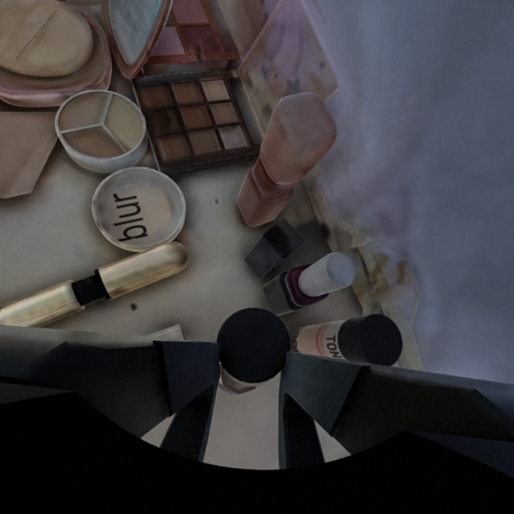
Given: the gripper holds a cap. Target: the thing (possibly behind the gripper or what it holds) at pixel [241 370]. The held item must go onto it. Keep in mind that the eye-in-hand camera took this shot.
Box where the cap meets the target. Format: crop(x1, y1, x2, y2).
crop(150, 270, 310, 430)
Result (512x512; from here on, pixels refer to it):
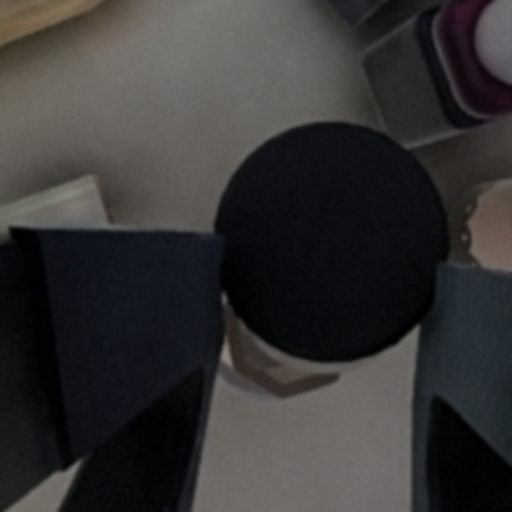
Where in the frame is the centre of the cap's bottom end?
[326, 264]
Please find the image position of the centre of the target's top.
[293, 321]
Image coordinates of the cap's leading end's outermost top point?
[326, 163]
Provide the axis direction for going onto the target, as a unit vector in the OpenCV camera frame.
[-0.25, 0.27, 0.93]
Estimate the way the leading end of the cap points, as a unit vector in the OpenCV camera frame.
[-0.04, 0.43, 0.90]
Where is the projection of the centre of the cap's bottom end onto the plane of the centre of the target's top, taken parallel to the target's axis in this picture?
[304, 263]
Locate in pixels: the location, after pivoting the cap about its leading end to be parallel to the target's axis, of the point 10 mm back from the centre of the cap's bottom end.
[352, 266]
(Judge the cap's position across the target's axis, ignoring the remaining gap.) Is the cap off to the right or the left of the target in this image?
The right
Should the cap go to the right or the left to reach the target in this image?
The left
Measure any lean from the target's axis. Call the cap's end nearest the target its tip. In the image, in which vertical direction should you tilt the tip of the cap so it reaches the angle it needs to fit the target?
Up
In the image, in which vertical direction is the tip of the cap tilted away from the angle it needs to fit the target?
Down
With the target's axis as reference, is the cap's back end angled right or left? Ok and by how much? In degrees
12° left
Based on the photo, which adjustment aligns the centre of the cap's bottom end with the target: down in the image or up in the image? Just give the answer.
Down
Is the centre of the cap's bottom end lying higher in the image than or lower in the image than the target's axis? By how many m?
0.0058 m higher
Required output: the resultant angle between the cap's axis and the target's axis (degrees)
15
